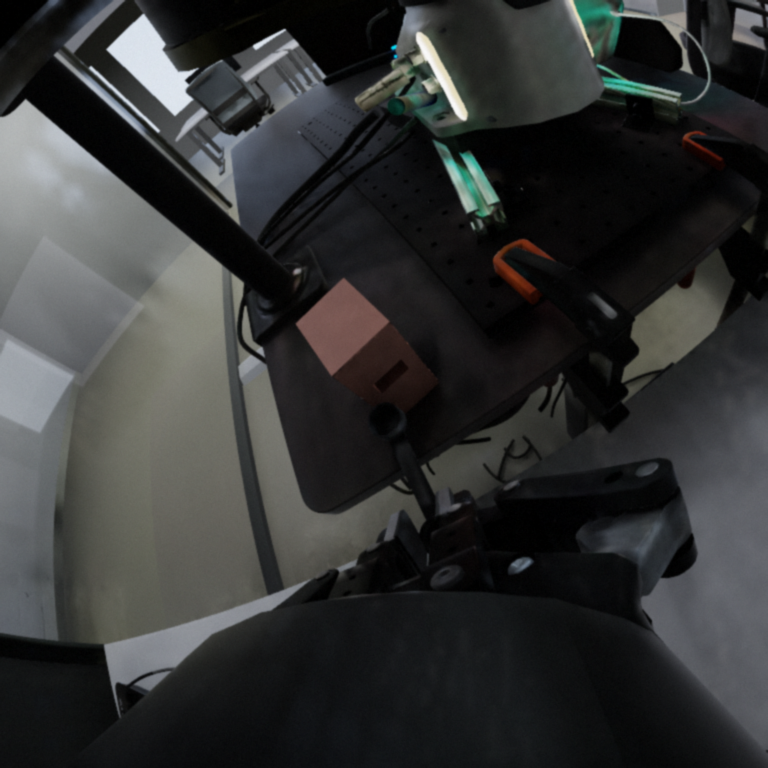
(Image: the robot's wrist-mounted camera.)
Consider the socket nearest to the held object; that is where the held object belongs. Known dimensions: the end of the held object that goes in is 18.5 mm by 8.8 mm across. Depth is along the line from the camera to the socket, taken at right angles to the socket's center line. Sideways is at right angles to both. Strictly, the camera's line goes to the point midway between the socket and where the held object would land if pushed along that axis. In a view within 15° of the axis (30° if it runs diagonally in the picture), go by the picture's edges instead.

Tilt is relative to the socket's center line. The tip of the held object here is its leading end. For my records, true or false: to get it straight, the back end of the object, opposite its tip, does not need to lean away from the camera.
True
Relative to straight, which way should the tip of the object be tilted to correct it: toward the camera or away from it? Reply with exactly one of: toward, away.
away
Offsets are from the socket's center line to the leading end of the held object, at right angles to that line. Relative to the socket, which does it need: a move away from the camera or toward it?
toward
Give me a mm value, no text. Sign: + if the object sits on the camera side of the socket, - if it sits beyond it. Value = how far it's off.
-4.1
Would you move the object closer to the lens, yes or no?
Yes
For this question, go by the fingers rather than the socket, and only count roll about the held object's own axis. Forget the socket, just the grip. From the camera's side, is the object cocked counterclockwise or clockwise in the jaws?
counterclockwise
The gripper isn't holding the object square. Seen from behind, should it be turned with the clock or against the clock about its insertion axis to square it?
It should be turned with the clock.
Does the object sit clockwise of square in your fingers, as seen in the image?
No
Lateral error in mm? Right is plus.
-14.8 mm
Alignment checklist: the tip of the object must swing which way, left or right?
left
